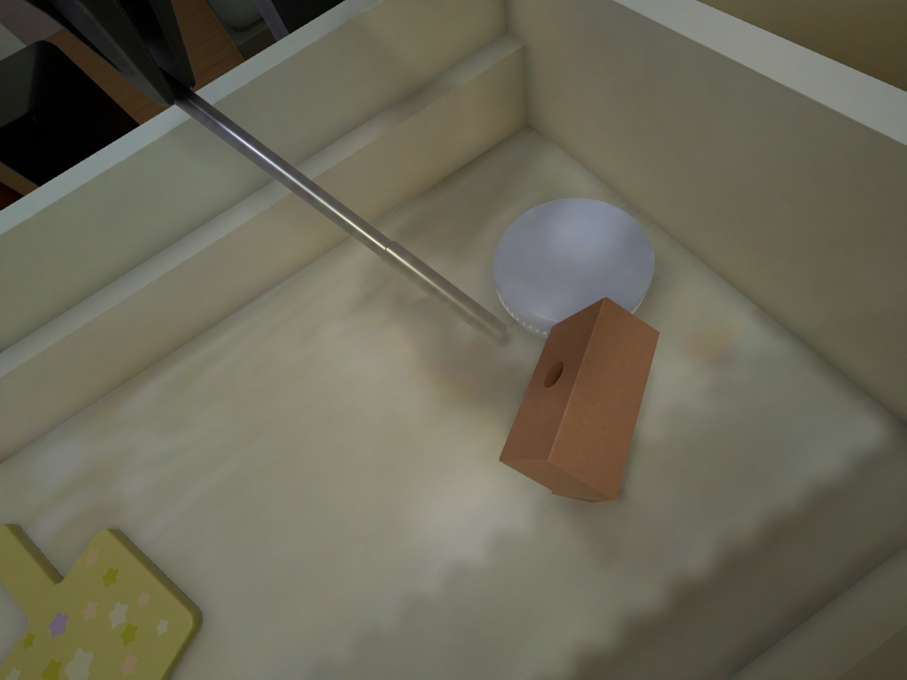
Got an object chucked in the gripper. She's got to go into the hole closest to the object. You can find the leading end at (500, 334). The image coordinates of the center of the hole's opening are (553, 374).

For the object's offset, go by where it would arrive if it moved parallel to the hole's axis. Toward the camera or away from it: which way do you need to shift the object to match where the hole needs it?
Toward
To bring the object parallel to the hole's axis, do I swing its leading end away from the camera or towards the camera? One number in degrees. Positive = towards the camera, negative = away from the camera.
-2.8
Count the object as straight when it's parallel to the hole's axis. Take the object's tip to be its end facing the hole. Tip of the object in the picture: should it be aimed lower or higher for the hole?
higher
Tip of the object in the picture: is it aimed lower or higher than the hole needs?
lower
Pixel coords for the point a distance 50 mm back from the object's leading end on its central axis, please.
(386, 249)
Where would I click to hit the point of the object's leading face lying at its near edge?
(502, 335)
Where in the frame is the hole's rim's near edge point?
(559, 378)
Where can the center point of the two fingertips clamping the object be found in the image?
(179, 93)
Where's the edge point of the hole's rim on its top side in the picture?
(561, 361)
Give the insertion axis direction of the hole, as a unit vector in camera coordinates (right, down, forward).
[0.85, 0.51, 0.15]
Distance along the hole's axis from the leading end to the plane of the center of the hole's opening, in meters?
0.0244 m
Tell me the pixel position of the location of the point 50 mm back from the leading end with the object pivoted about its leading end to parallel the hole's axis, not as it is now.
(379, 259)
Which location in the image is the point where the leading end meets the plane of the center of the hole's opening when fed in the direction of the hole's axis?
(554, 368)
